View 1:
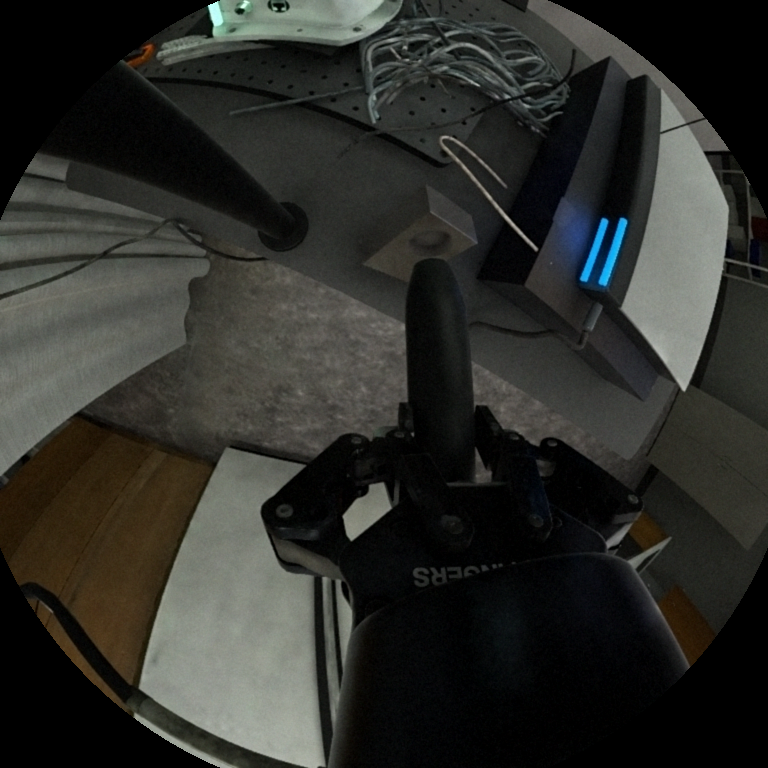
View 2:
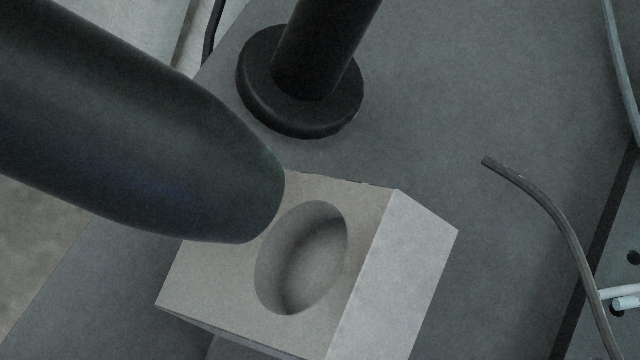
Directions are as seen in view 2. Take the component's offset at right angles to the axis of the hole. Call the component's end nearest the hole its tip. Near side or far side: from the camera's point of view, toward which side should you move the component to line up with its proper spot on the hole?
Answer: Far side

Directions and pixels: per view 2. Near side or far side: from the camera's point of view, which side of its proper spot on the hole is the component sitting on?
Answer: Near side

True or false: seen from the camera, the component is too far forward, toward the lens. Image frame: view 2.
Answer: True

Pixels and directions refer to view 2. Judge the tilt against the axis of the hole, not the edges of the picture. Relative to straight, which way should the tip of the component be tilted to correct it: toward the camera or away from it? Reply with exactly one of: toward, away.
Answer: away

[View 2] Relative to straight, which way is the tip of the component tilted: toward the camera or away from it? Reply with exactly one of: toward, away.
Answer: toward

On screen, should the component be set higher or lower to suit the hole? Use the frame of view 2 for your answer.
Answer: lower

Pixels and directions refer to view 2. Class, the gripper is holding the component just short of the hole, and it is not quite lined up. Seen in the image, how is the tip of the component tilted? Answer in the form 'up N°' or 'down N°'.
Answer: up 3°
